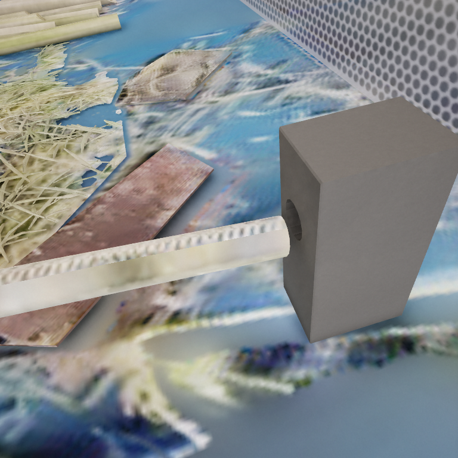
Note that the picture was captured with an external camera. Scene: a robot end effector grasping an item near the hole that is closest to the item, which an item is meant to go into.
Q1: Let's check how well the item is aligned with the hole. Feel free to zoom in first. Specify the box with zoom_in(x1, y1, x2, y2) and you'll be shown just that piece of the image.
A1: zoom_in(90, 100, 340, 350)
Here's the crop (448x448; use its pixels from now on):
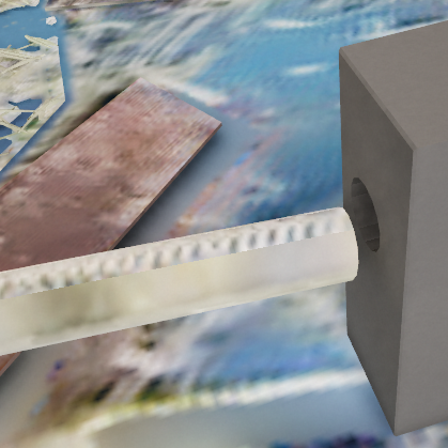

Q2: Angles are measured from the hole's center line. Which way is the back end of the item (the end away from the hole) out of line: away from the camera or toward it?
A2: Toward it

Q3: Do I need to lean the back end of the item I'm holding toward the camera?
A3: No.

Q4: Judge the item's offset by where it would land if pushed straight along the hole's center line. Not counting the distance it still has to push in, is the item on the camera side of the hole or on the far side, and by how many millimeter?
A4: On the camera side, 3 mm.

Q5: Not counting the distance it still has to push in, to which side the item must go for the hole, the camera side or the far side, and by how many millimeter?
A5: To the far side, 3 mm.

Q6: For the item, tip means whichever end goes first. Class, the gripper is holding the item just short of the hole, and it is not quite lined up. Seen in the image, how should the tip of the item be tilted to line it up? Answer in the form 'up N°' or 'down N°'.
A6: up 4.3°

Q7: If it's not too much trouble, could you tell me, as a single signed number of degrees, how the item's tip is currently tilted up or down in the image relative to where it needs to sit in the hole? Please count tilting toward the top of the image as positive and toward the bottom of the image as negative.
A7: -4.3°

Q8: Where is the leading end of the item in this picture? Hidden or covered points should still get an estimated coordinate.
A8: x=346, y=243

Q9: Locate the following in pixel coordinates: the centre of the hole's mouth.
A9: x=364, y=214

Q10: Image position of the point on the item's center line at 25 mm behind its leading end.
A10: x=246, y=263

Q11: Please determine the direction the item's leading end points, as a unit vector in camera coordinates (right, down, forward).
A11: [0.97, -0.19, 0.18]

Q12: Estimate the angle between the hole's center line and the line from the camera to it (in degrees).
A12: 74.4°

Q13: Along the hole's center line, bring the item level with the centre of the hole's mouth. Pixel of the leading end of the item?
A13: x=373, y=235

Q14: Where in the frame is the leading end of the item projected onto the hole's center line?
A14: x=337, y=222
